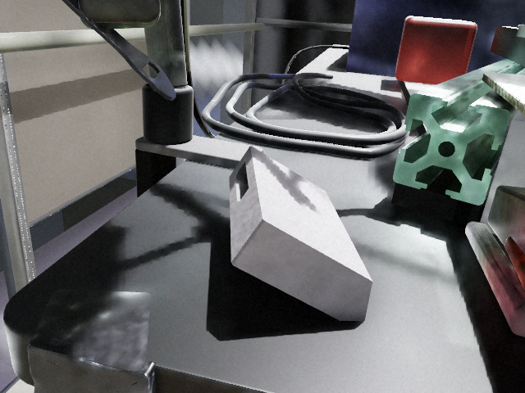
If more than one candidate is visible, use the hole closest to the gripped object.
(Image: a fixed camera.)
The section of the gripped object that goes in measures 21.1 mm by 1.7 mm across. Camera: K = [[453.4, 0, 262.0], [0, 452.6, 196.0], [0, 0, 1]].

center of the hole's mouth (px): [241, 181]
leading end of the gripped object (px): [175, 98]
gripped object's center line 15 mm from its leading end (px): [138, 61]
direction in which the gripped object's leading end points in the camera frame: [0.65, 0.66, 0.37]
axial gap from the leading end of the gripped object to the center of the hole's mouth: 33 mm
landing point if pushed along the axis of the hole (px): [262, 151]

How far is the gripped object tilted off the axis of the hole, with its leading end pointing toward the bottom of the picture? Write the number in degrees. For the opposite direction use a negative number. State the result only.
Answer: 14

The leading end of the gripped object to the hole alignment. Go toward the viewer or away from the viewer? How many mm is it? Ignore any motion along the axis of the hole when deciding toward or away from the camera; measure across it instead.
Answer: away, 4 mm

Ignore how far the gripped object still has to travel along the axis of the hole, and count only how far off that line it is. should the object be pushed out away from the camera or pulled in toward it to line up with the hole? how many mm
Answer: pushed out away from the camera, 4 mm

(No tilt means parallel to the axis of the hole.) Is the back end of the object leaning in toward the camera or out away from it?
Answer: toward

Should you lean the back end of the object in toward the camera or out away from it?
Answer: away

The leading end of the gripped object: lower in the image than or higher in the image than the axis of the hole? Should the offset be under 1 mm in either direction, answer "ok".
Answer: higher
